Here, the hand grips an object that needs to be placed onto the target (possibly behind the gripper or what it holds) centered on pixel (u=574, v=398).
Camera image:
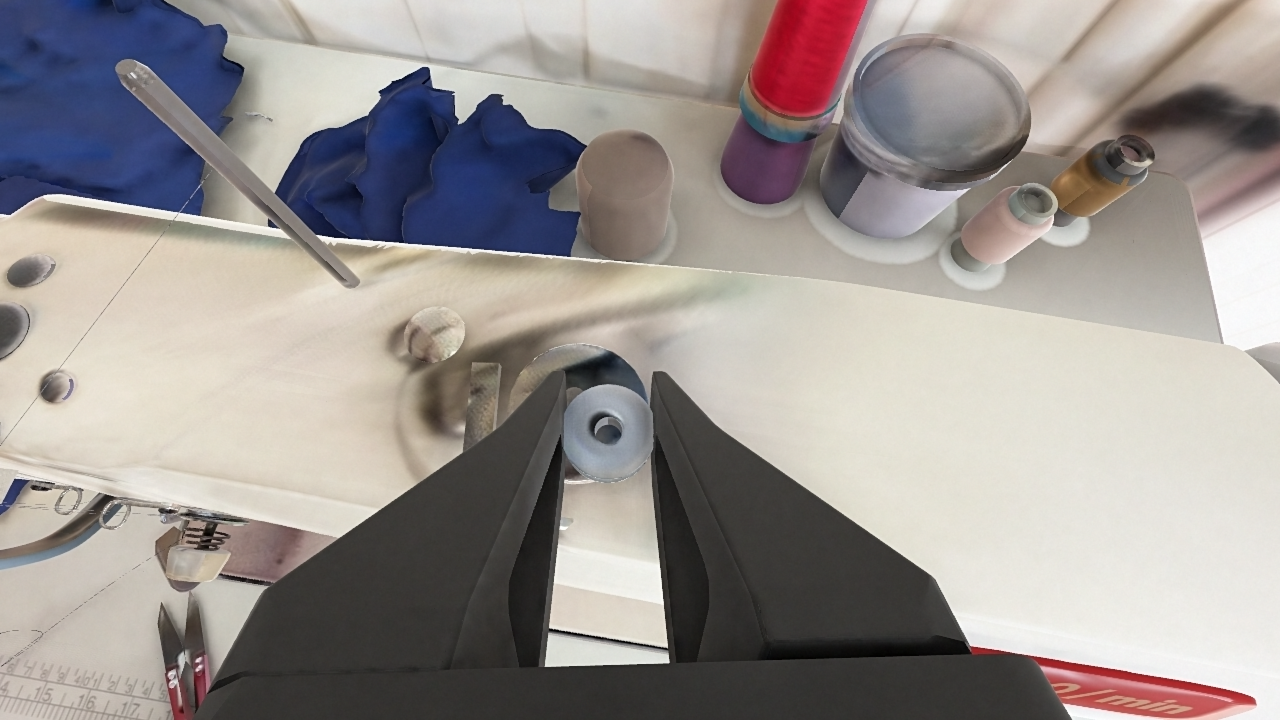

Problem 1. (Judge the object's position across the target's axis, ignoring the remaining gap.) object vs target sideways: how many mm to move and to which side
8.5 mm, left
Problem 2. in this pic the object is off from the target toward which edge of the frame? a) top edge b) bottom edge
b
